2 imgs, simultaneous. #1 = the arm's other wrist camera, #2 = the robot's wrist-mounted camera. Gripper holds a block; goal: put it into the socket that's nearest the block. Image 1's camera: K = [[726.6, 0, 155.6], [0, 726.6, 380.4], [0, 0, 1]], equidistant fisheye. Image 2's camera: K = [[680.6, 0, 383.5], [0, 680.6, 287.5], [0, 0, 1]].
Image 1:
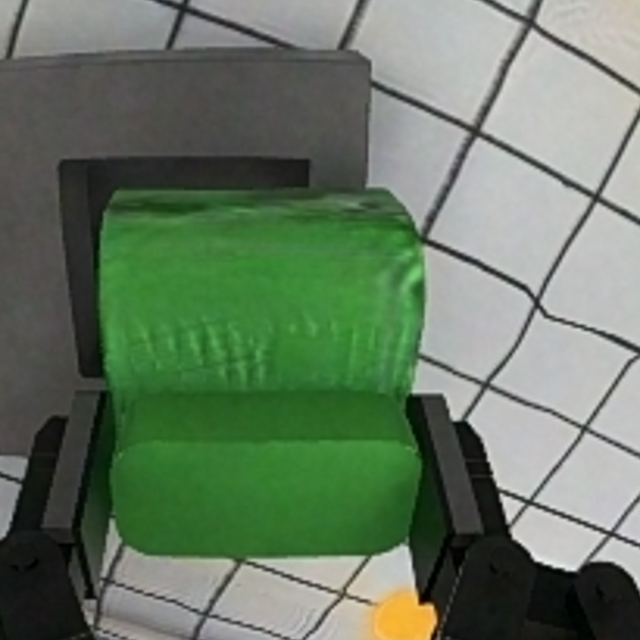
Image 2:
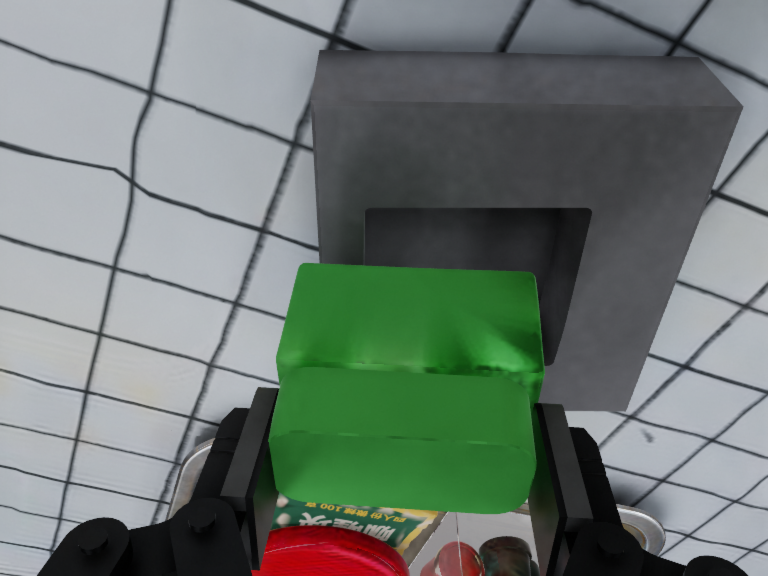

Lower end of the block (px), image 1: [251, 312]
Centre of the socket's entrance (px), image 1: [186, 276]
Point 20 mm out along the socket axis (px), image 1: [177, 306]
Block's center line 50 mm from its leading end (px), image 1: [260, 422]
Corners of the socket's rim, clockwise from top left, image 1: [54, 159], [316, 158], [305, 386], [77, 378]
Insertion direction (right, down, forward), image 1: [0.15, -0.50, 0.85]
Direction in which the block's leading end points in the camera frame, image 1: [0.08, -0.49, 0.87]
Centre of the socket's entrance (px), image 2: [468, 293]
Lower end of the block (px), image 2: [412, 345]
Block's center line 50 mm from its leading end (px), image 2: [405, 493]
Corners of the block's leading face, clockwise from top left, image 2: [299, 257], [537, 269], [506, 417], [312, 405]
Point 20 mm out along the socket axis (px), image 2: [474, 336]
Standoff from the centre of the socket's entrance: 23.3 mm
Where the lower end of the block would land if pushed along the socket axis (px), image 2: [410, 294]
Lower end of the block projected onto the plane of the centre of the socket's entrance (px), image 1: [255, 276]

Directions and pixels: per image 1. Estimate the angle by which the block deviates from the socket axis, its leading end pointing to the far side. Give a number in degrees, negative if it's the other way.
+2

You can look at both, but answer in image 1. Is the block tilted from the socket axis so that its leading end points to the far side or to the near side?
Far side

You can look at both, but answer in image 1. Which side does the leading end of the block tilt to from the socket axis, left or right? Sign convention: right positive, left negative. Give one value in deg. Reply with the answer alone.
-4

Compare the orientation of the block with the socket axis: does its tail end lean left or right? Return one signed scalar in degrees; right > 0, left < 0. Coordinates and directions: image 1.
+4

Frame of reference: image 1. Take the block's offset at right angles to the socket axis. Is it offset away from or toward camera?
Toward

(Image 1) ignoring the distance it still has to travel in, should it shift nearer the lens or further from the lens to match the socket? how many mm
further from the lens, 4.1 mm

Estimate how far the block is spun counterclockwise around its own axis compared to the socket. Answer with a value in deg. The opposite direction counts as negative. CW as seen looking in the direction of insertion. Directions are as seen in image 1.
0
